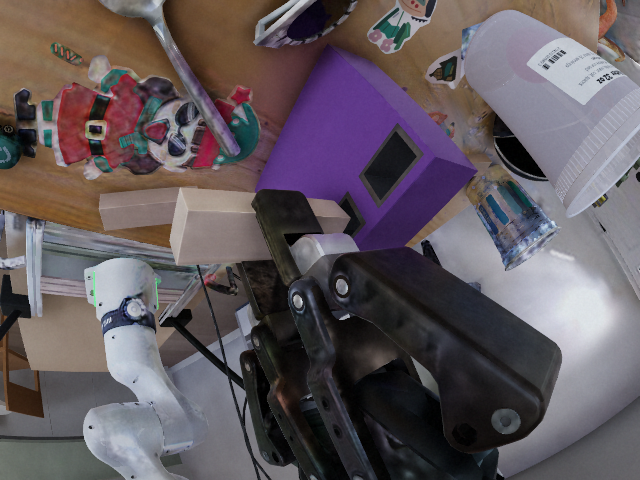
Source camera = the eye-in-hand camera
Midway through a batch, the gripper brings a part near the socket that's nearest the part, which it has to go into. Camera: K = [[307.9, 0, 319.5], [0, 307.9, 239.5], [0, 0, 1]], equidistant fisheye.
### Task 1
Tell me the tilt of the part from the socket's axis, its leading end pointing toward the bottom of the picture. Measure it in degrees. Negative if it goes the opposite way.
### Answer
1
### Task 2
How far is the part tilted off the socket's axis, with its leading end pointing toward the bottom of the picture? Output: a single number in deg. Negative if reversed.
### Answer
1
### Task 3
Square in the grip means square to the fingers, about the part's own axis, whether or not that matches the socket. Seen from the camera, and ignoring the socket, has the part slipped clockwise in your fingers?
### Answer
No
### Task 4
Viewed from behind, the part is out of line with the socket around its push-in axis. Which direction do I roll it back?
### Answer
Clockwise
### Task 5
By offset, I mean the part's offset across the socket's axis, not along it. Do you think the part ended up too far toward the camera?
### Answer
Yes
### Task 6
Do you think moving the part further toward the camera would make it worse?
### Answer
Yes
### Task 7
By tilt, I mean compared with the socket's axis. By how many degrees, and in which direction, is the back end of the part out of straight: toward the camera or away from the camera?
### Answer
6°, toward the camera
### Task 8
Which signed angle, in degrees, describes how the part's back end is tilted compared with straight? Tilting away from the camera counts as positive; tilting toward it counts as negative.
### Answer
-6°
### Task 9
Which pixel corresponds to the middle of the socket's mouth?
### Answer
[339, 227]
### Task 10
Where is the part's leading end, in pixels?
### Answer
[331, 229]
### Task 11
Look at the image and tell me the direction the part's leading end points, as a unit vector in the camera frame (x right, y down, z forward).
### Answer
[0.76, -0.01, 0.66]
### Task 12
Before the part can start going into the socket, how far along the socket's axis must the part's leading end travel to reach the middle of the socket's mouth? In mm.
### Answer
6.9 mm
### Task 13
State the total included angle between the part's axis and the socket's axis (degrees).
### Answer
6
